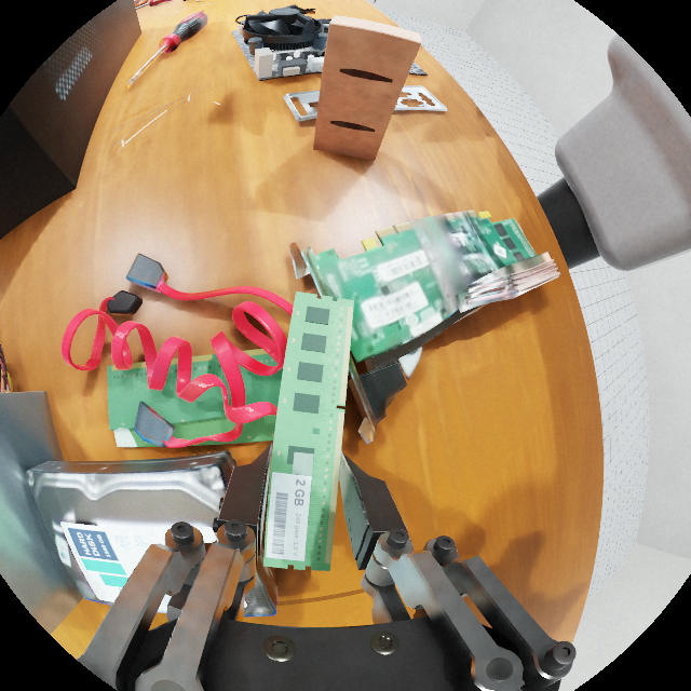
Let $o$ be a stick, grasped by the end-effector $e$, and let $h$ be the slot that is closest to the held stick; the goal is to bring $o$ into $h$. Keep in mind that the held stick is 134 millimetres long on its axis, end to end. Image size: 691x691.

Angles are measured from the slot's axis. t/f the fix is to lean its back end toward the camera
false
